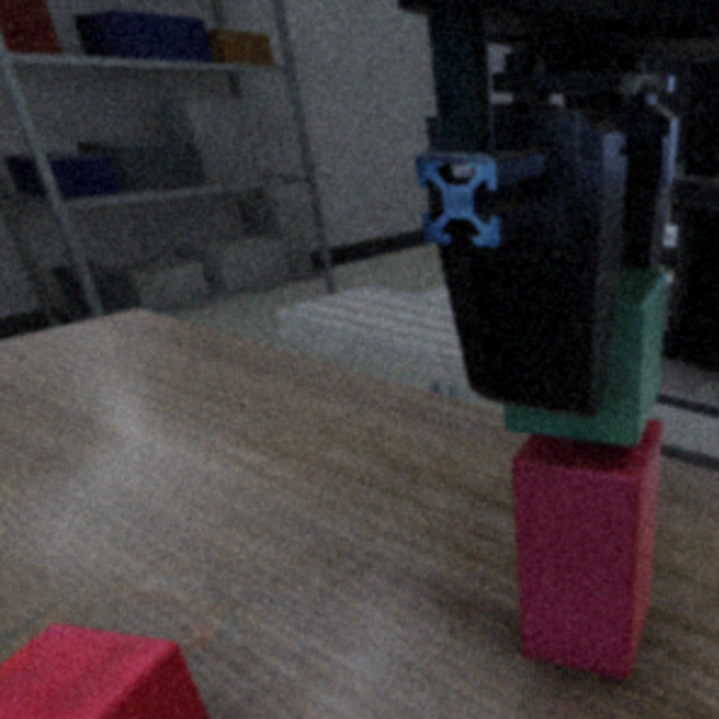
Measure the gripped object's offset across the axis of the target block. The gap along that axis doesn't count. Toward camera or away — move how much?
2.3 mm toward the camera.
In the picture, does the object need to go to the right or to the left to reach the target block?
It needs to go to the right.
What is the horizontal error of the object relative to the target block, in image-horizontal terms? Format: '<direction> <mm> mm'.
left 1.3 mm
